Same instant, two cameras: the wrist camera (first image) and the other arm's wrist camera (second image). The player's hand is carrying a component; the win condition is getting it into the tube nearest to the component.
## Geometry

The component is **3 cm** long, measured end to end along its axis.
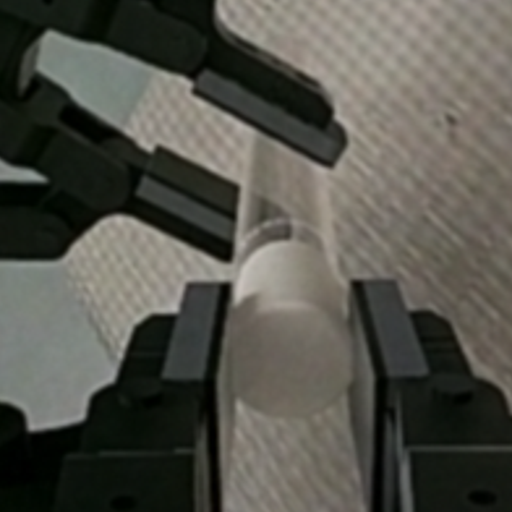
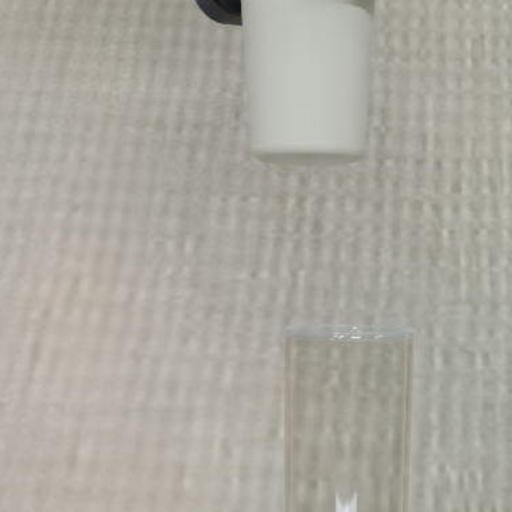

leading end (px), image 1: [287, 283]
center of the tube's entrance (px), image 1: [285, 268]
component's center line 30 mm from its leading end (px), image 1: [289, 365]
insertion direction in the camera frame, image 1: [0.02, -0.40, 0.92]
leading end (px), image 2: [307, 160]
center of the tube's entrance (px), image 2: [349, 328]
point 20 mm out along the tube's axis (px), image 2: [351, 190]
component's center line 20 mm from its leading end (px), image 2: [307, 7]
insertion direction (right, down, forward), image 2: [-0.02, 0.97, 0.23]
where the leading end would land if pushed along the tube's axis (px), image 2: [306, 329]
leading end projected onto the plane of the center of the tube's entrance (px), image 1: [286, 233]
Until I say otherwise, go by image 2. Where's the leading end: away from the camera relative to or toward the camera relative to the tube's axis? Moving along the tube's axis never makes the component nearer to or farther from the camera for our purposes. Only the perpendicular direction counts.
toward
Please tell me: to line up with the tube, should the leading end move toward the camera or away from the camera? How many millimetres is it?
away, 3.3 mm
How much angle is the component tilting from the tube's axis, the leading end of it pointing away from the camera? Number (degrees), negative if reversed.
0
